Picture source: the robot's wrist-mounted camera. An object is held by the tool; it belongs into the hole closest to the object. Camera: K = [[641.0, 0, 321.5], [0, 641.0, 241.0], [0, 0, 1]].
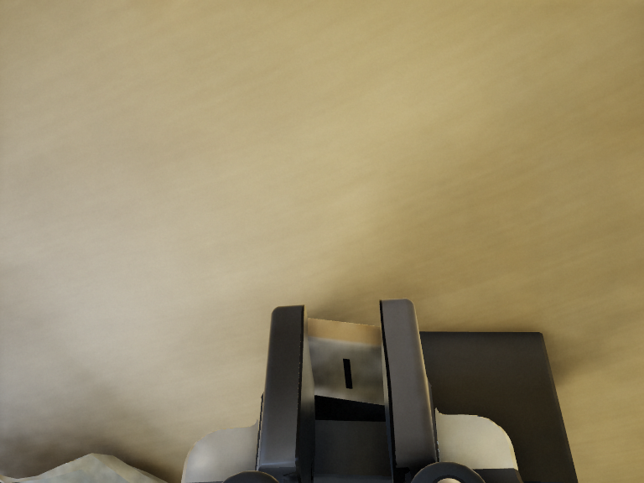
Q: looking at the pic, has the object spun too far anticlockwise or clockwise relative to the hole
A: clockwise
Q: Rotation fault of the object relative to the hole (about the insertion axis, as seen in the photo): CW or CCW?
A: CW
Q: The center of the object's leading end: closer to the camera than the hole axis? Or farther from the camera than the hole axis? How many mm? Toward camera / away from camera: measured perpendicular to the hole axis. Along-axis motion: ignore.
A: Farther, 2.5 mm
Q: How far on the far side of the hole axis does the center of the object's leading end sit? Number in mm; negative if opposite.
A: 2.5
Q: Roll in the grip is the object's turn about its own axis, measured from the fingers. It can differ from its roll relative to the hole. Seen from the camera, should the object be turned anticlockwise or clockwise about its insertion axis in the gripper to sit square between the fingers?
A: Anticlockwise
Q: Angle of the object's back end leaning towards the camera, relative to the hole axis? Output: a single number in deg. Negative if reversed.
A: 4
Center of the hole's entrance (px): [354, 405]
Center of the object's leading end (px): [353, 390]
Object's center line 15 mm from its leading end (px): [349, 345]
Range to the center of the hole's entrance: 14.5 cm
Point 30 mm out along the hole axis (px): [343, 302]
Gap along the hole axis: 2.1 mm
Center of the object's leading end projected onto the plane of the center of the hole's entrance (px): [354, 397]
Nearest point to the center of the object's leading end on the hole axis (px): [353, 399]
